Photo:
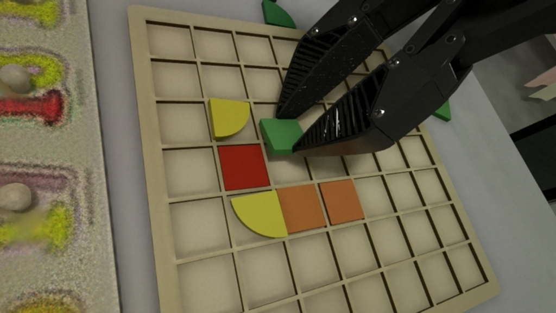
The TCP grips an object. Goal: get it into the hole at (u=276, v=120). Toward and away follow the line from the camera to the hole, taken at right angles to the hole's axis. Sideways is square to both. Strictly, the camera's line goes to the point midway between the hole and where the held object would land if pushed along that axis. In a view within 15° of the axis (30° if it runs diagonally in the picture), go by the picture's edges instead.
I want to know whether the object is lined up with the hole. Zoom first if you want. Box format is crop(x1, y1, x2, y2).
crop(230, 80, 380, 230)
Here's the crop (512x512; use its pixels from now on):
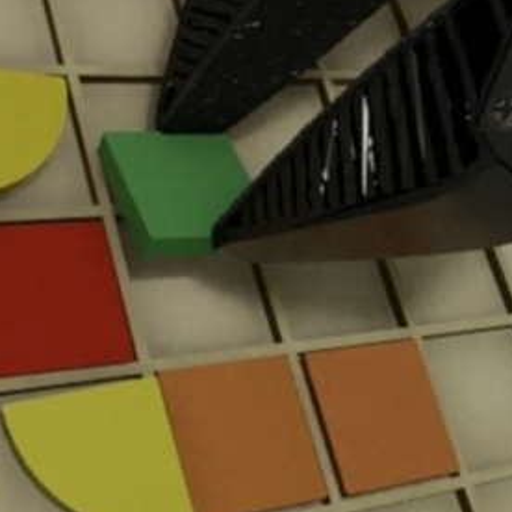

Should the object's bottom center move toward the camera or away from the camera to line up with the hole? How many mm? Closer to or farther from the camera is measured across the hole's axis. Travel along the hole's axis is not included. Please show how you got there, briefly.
Bottom at (181, 200), hole at (159, 137)
Gap along the axis ≈ 4.6 mm
Pushed straight in, it lands at (172, 211)
Its miss has a component of 49.4 px toward the camera
Scale that way ≈ 4.14 px/mm
Offset = 49.4 / 4.14 = 11.9 mm
Answer: Away, 11.9 mm

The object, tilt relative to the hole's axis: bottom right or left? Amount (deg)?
Right, 11 degrees

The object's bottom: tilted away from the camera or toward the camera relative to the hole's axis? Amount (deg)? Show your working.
If it were straight, the object would be seen about 37° from end-on
It's seen about 51° from end-on
Its back end leans 51 - 37 = 14° away from the camera, so its bottom points toward the camera
Answer: Toward, 14 degrees

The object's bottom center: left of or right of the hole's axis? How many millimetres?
Right, 10.9 mm

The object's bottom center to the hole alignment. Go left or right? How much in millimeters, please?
Left, 10.9 mm

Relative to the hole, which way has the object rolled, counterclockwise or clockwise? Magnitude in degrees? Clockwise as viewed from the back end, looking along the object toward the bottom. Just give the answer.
0 degrees

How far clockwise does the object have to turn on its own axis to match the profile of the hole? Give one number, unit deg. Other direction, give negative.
0
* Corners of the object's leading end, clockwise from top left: (94, 150), (216, 150), (269, 250), (142, 257)
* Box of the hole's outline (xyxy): [76, 74, 240, 205]
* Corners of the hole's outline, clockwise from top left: (76, 74), (203, 75), (240, 198), (109, 205)
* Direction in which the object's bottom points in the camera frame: [-0.33, 0.65, 0.68]
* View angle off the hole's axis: 39 degrees
